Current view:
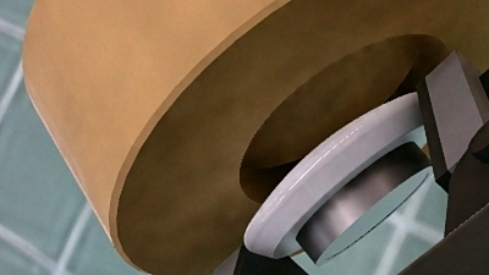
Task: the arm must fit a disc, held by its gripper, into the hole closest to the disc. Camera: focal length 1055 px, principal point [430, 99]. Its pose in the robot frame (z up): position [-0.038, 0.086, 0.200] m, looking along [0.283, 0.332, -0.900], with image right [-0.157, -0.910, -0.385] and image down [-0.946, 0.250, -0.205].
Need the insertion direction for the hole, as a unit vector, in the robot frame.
[0.88, 0.47, 0.00]

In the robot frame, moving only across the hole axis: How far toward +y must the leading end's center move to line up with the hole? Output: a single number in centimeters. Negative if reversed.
-0.4

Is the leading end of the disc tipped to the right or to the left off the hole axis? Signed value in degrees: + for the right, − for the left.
-4

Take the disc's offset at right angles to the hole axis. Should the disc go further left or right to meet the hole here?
right

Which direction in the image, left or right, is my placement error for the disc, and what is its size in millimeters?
Left, 5 mm

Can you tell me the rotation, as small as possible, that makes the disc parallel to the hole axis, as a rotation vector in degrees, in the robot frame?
[-7, 12, 0]

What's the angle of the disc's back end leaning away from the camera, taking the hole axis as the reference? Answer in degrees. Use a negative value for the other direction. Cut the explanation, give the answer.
+14

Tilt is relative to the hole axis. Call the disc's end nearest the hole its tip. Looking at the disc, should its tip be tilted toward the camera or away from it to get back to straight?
away
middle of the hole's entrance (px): [349, 123]
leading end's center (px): [322, 150]
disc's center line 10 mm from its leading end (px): [372, 211]
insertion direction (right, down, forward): [-0.56, -0.72, 0.41]
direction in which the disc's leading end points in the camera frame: [-0.64, -0.75, 0.17]
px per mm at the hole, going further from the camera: 3.4
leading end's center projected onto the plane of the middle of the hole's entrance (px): [317, 143]
